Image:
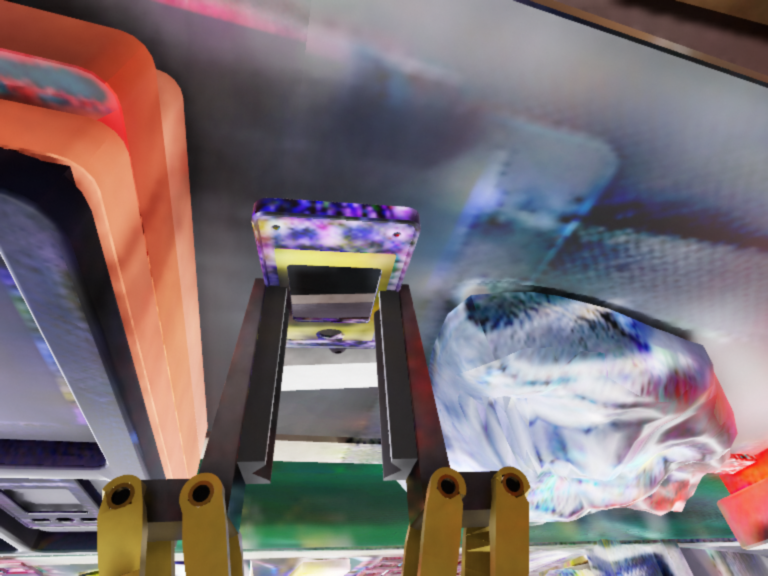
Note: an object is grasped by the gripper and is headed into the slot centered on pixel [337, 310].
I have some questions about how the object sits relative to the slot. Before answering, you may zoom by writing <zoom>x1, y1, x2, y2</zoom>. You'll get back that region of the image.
<zoom>190, 130, 490, 430</zoom>
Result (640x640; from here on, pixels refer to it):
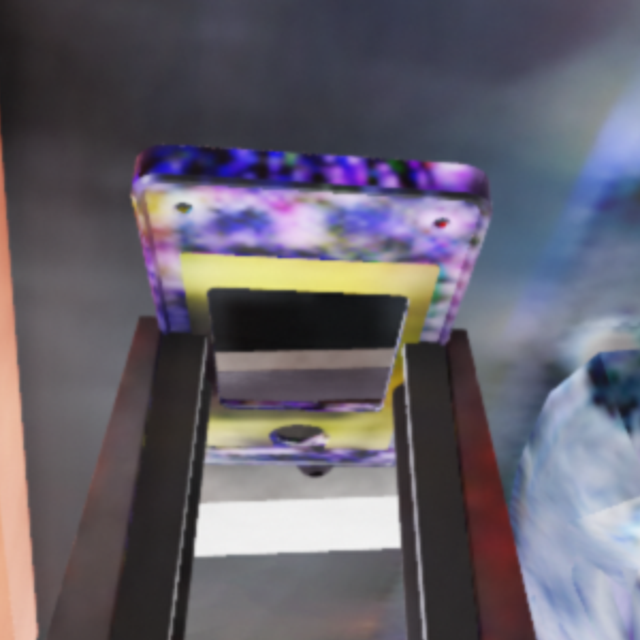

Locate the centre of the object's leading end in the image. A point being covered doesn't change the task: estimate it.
[298, 454]

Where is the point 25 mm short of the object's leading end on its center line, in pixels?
[300, 409]

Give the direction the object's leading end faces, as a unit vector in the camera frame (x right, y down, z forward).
[-0.14, 0.50, 0.85]

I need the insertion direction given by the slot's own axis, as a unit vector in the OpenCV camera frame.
[-0.06, 0.52, 0.85]

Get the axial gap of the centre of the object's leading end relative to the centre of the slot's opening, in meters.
0.002 m

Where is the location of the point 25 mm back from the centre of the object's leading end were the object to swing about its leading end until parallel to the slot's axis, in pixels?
[292, 407]

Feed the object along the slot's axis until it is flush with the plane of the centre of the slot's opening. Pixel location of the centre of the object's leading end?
[298, 457]

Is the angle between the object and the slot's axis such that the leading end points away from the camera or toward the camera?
Away

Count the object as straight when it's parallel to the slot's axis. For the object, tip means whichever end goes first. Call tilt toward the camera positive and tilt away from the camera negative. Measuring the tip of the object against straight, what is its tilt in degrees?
-2°

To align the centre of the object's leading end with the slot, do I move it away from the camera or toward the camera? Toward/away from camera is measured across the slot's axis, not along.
Away

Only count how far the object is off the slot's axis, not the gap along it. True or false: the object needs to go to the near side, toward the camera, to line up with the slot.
False

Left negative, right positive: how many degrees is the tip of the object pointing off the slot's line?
-4°
